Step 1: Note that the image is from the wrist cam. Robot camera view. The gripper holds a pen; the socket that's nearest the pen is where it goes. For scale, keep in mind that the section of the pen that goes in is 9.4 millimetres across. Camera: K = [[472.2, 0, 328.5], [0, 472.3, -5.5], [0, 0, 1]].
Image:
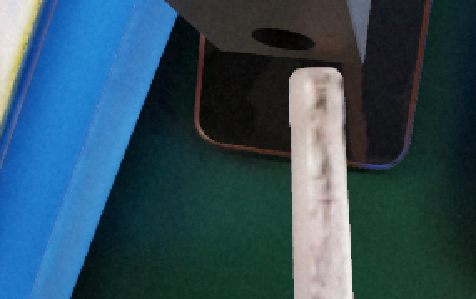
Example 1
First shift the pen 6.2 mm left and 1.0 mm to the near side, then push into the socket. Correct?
Not yet. Swing the pen's rear end 11° left and 6° to the near side, pivoting on its leading end. Then make that move, and guide it straight in.
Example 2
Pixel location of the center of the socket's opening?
(283, 40)
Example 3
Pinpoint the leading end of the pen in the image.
(315, 69)
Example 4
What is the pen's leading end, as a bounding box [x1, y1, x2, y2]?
[289, 66, 341, 73]
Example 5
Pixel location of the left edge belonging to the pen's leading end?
(288, 70)
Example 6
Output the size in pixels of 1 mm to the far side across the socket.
1.7
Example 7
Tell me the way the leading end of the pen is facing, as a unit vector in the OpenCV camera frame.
[-0.04, -0.96, 0.27]
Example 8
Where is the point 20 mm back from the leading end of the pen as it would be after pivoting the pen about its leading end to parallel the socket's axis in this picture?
(296, 198)
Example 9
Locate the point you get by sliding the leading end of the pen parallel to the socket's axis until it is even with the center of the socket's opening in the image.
(318, 47)
